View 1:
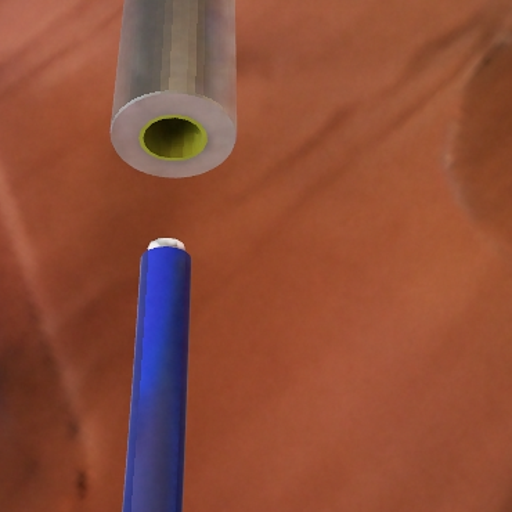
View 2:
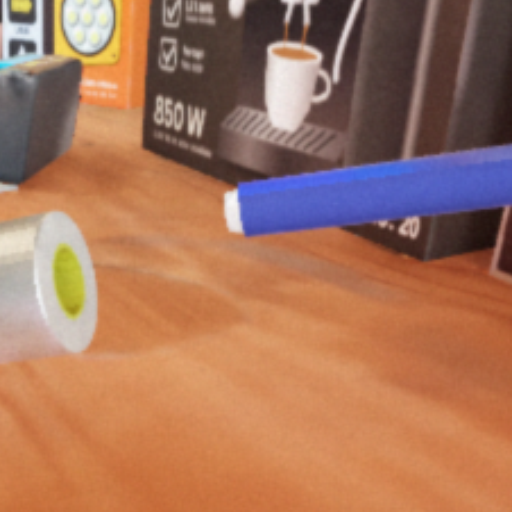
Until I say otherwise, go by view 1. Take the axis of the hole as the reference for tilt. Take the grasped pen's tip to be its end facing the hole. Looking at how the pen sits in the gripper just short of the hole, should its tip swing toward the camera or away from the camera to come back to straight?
Its tip should swing 3° away from the camera.

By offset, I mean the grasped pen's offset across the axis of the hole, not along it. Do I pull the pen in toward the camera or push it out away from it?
Push it out away from the camera, 7.7 mm.

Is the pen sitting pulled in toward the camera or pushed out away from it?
Pulled in toward the camera, 7.7 mm.
